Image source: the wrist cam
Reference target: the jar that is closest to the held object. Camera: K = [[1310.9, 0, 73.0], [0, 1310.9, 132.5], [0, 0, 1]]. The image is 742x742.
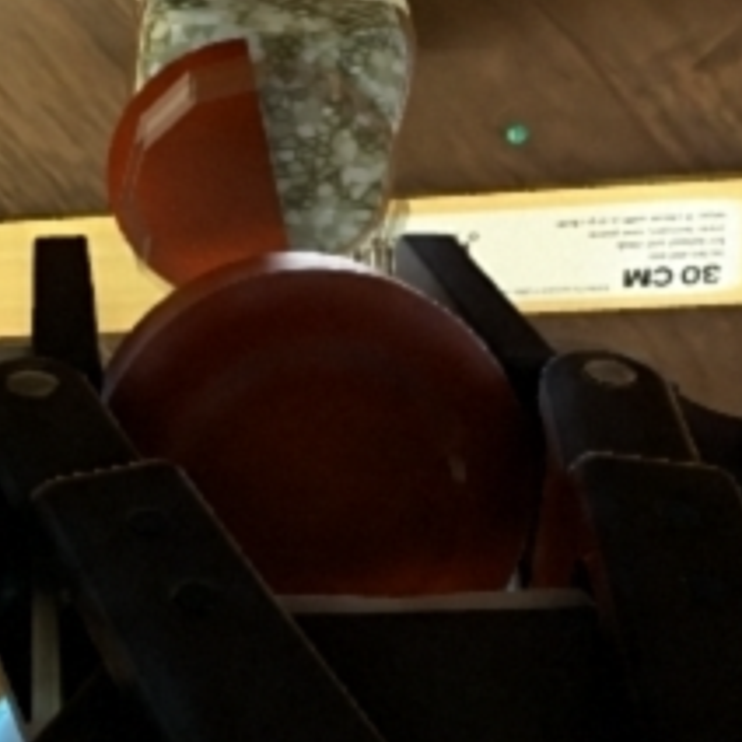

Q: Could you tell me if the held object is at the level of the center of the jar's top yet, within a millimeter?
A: no
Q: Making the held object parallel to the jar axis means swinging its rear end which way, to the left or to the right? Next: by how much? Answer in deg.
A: 10 deg left
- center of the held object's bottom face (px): [288, 458]
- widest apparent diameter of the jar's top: 288 px
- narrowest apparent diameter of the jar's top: 249 px
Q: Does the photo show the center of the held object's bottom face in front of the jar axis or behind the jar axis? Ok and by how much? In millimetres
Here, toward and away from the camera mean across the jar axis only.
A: 6.7 mm behind
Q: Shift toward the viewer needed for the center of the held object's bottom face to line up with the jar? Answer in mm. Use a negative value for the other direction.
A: 6.7
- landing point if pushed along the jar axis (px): [277, 253]
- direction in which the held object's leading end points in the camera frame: [-0.04, -0.06, 1.00]
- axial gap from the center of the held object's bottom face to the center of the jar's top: 43.4 mm
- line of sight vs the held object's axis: 21 deg
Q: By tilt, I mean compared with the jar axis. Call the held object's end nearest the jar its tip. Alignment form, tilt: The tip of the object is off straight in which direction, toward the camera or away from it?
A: The tip is off straight by 21° away from the camera.
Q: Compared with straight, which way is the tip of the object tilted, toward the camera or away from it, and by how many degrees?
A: Away from the camera, 21°
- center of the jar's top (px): [263, 210]
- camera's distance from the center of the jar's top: 17.9 cm
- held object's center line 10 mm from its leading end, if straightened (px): [292, 522]
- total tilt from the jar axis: 24 deg
